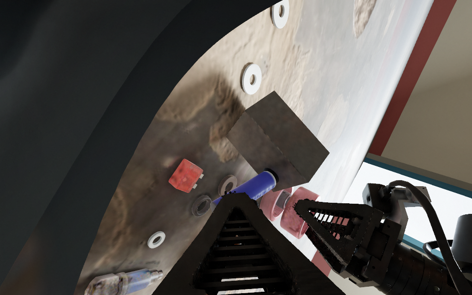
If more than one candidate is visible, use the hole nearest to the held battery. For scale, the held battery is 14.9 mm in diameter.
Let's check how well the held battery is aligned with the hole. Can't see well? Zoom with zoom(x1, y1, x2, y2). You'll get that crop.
zoom(210, 140, 310, 240)
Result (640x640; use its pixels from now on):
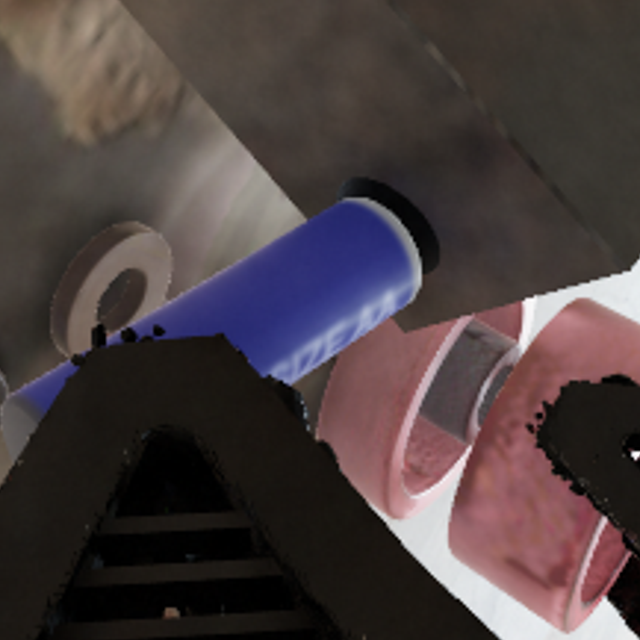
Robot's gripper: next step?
Tilt the held battery's back end 12 deg to the right and 7 deg further from the camera, pivoting on its leading end. Shift the held battery 1 mm to the left. Then guide it straight in.
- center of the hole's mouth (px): [387, 226]
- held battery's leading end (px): [385, 244]
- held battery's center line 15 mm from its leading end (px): [301, 297]
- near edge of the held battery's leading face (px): [409, 219]
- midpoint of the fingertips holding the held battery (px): [161, 394]
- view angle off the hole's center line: 57 deg
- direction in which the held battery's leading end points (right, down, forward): [0.77, -0.33, 0.55]
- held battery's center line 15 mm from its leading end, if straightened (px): [313, 323]
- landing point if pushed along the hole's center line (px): [395, 233]
